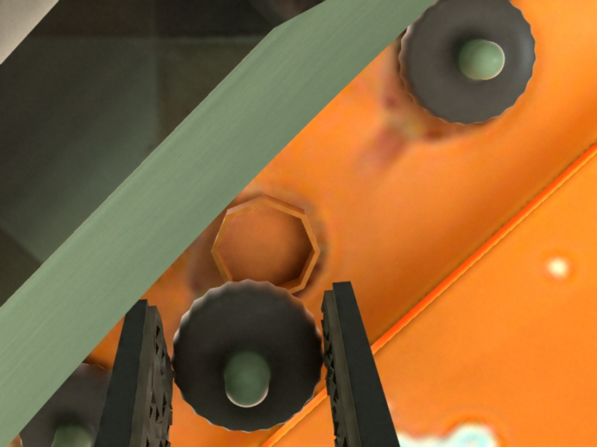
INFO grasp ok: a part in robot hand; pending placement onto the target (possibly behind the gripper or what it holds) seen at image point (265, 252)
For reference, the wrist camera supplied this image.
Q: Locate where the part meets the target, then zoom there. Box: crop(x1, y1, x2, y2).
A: crop(40, 87, 400, 447)
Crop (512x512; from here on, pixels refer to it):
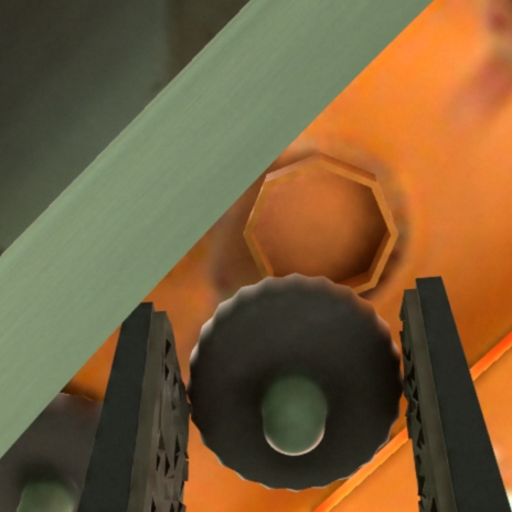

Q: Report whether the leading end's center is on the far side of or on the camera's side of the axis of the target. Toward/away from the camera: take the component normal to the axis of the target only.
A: far side

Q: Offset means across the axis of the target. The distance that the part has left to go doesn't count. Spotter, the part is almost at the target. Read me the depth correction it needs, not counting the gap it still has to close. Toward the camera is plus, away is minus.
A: +15 mm

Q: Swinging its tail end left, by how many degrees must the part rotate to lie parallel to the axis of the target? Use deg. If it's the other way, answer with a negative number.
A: 0

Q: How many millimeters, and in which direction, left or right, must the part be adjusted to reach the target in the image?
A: 4 mm, right

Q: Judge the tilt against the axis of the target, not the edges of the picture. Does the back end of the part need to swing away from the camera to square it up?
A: Yes
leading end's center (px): (296, 373)
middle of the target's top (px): (321, 235)
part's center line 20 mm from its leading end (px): (294, 421)
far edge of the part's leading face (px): (293, 471)
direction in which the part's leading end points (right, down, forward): [-0.05, -0.19, 0.98]
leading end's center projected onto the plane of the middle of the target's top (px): (300, 304)
